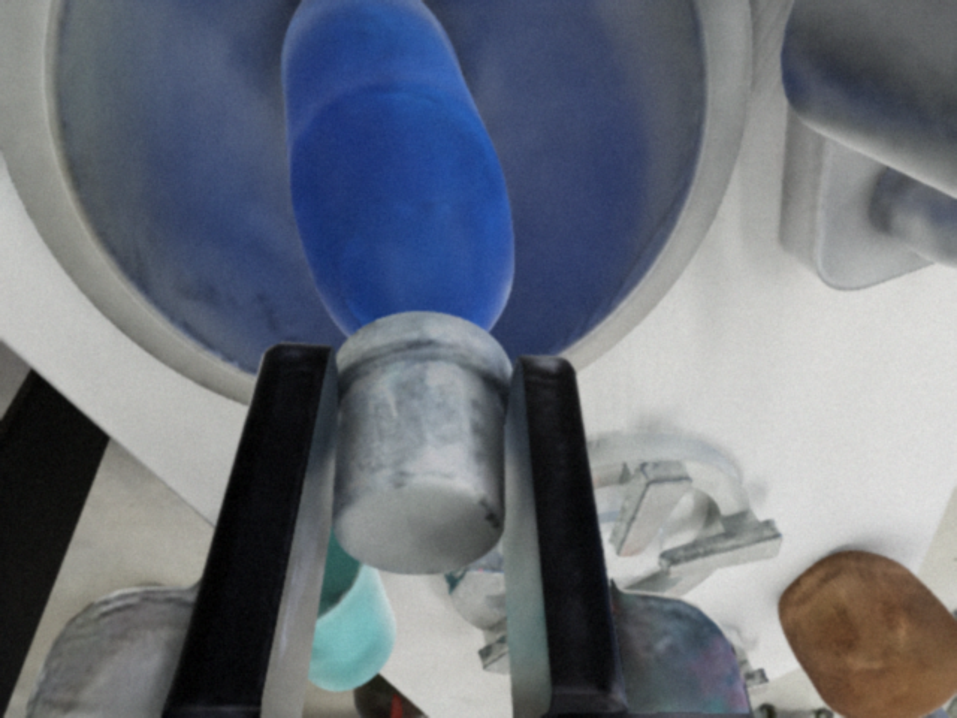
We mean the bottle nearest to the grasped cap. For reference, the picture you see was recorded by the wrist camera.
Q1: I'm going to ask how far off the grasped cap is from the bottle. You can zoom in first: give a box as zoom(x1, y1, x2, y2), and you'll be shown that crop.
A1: zoom(190, 140, 660, 610)
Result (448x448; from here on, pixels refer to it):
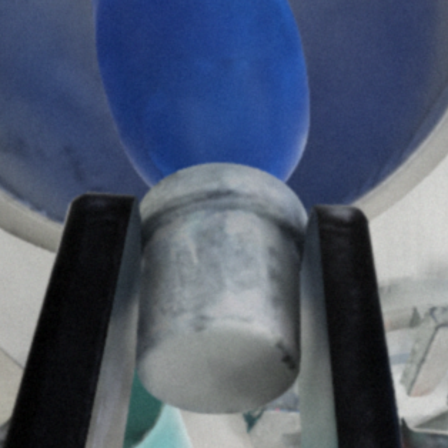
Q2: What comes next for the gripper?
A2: Swing the grasped cap's back end 8° right, pivoting on its leading end. Shift the grasped cap 2.4 mm right and 3.8 mm farther from the camera. Then slide it straight on.
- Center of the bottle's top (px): (224, 166)
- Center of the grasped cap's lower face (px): (222, 230)
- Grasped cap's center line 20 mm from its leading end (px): (219, 342)
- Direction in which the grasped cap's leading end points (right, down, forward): [-0.05, -0.65, 0.76]
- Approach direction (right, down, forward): [-0.19, -0.63, 0.75]
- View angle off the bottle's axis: 36°
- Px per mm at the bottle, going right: 5.6
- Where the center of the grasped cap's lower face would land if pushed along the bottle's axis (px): (208, 152)
